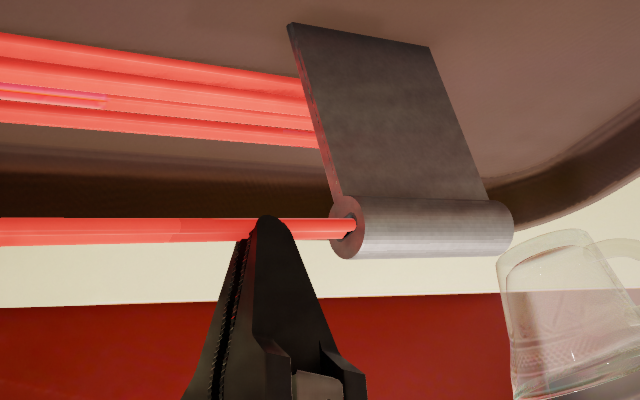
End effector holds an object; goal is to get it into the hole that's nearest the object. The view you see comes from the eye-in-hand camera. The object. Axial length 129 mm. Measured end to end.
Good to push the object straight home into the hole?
No. Swing the object's tail end 8° further from the camera, pivoting on its leading end. Move the object 4 mm further from the camera. Then slide it straight in.

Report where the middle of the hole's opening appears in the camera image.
[345, 227]

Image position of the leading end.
[346, 228]

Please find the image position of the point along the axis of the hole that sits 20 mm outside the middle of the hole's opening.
[267, 226]

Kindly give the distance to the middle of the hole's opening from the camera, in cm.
17.0 cm

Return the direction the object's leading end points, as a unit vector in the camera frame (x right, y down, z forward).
[0.74, 0.02, 0.67]

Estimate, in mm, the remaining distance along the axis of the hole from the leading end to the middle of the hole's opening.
3 mm

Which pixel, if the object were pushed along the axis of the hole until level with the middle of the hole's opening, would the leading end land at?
[357, 228]

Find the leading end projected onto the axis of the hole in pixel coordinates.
[334, 227]
